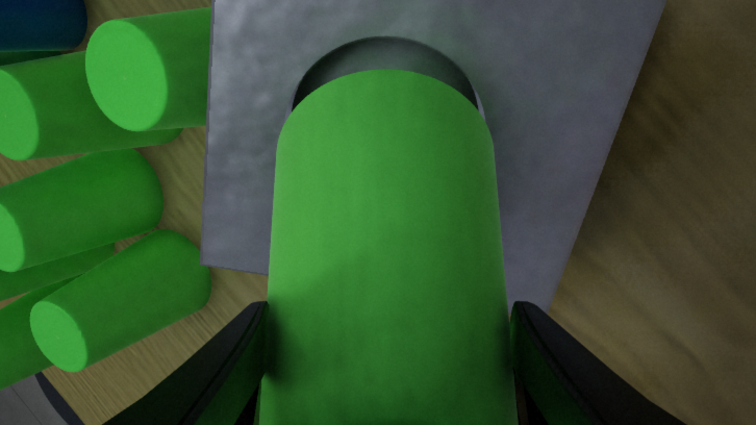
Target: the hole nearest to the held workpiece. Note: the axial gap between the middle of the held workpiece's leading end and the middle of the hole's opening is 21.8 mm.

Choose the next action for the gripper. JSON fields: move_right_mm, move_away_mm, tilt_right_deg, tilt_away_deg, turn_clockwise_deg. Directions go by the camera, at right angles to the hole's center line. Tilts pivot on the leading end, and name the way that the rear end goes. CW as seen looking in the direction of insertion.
{"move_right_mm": -0.2, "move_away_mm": -0.9, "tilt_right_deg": -1, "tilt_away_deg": -17, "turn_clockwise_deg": 0}
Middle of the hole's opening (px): (384, 141)
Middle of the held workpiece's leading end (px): (385, 167)
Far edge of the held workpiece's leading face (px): (383, 243)
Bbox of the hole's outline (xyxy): [283, 36, 486, 230]
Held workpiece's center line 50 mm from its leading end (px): (386, 311)
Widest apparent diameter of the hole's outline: 203 px
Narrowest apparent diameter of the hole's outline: 194 px
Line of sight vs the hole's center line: 18 deg
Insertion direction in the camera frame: [0.01, -0.41, 0.91]
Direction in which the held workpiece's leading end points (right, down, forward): [0.00, -0.66, 0.75]
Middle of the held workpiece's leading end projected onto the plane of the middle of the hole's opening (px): (385, 144)
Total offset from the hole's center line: 1.0 mm
